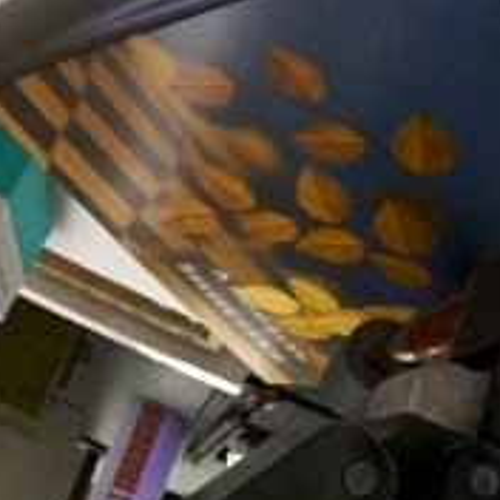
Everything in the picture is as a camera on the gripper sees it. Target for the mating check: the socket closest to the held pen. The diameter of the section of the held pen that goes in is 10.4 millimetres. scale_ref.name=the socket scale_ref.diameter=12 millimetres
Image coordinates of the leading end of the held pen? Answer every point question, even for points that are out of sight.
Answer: [395, 350]

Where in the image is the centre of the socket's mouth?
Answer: [386, 356]

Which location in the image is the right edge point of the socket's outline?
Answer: [408, 359]

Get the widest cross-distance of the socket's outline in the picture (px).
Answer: 47 px

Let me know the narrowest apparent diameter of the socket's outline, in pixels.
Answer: 40 px

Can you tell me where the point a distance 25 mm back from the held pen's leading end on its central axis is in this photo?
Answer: [443, 332]

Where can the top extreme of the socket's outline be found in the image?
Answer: [386, 334]

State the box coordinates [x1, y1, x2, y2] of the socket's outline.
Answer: [364, 334, 408, 378]

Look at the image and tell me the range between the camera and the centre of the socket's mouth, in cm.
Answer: 19.3 cm

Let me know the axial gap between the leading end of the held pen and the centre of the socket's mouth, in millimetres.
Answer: 2.1 mm

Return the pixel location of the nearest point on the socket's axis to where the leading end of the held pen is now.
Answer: [389, 353]

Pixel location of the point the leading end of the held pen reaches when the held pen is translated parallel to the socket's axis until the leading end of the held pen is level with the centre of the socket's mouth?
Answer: [393, 353]

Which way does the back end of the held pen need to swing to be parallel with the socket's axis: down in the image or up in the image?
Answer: Up

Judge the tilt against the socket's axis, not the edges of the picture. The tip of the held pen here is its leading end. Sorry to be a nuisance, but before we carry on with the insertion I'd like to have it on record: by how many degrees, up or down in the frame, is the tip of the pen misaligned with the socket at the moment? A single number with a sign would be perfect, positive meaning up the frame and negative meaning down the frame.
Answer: +10°

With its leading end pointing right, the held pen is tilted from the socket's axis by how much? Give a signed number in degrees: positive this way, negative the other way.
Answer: -7

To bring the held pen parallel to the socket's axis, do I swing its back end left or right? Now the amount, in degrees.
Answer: Left, 7°

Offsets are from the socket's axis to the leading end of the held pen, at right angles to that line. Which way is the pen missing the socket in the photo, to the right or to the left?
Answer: It's missing it to the right.

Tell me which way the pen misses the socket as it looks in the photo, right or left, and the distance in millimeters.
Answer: Right, 1.8 millimeters
